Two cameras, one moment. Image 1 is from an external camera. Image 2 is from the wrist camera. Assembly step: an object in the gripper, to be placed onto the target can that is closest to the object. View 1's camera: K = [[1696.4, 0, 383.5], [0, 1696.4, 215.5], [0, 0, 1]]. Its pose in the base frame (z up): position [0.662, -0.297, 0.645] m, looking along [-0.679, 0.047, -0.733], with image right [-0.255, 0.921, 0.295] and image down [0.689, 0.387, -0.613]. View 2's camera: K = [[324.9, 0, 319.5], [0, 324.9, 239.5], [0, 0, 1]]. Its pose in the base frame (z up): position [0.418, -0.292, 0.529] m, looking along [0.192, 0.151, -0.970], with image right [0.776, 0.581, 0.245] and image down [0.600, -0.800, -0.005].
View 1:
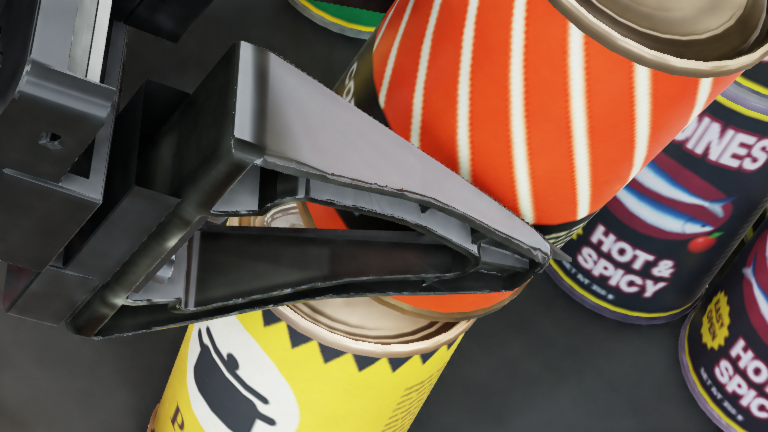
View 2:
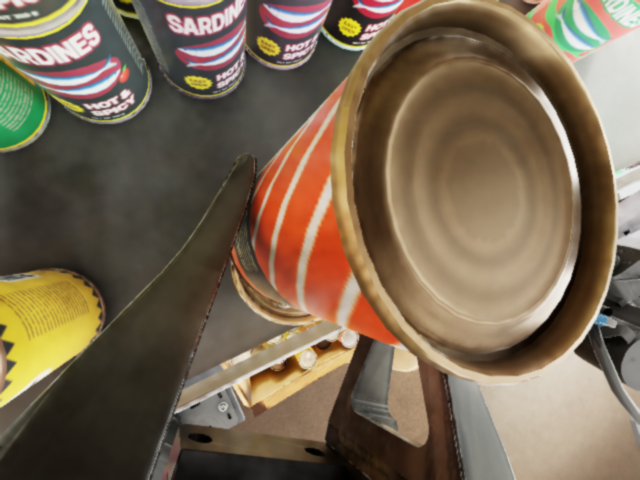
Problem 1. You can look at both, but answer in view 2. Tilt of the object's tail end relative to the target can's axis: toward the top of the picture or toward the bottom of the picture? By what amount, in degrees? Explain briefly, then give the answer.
Leading end at (297, 235)
50 mm back along its center line: (366, 219)
If it were straight, that would be at (334, 230)
The difference has a component of 12.1 px toward the top of the picture
At about 4.19 px/mm, that's 12.1 / 4.19 = 2.9 mm
Its tail end leans asin(2.9 / 50) = 3° that way, so its leading end points toward the bottom of the picture
Final answer: 3° up

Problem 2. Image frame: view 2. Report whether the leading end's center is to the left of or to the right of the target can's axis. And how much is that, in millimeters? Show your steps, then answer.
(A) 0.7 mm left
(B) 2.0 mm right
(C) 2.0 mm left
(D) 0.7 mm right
Leading end at (297, 235), target can at (298, 259)
Gap along the axis ≈ 7.2 mm
Pushed straight on, it lands at (294, 235)
Its miss has a component of 4.8 px to the left
Scale that way ≈ 2.43 px/mm
Offset = 4.8 / 2.43 = 2.0 mm
Final answer: C

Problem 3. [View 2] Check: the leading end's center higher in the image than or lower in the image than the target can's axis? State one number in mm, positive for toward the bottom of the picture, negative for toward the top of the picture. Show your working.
Leading end at (297, 235), target can at (298, 259)
Gap along the axis ≈ 7.2 mm
Pushed straight on, it lands at (294, 235)
Its miss has a component of 24.2 px toward the top of the picture
Scale that way ≈ 2.47 px/mm
Offset = 24.2 / 2.47 = 9.8 mm
Final answer: -9.8

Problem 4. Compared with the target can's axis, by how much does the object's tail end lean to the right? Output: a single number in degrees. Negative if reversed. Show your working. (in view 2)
Leading end at (297, 235)
50 mm back along its center line: (366, 219)
If it were straight, that would be at (334, 230)
The difference has a component of 33.1 px to the right
At about 3.97 px/mm, that's 33.1 / 3.97 = 8.3 mm
Its tail end leans asin(8.3 / 50) = 10° that way, so its leading end points to the left
Final answer: 10

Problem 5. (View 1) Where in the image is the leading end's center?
(418, 199)

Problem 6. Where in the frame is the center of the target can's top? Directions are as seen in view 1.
(366, 235)

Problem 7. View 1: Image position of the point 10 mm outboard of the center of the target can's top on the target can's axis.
(381, 203)

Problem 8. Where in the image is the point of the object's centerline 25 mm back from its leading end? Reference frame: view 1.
(474, 133)

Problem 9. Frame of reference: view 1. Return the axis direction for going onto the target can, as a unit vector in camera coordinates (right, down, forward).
[-0.30, 0.61, 0.73]

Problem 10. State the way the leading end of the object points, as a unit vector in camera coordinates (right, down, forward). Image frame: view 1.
[-0.40, 0.48, 0.78]

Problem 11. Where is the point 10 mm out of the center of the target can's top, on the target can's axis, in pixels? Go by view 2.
(303, 260)

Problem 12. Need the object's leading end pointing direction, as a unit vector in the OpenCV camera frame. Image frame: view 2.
[-0.40, 0.06, 0.91]

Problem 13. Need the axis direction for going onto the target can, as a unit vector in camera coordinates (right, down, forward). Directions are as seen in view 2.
[-0.24, 0.01, 0.97]

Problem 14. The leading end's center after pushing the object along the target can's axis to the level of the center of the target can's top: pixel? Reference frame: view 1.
(407, 221)
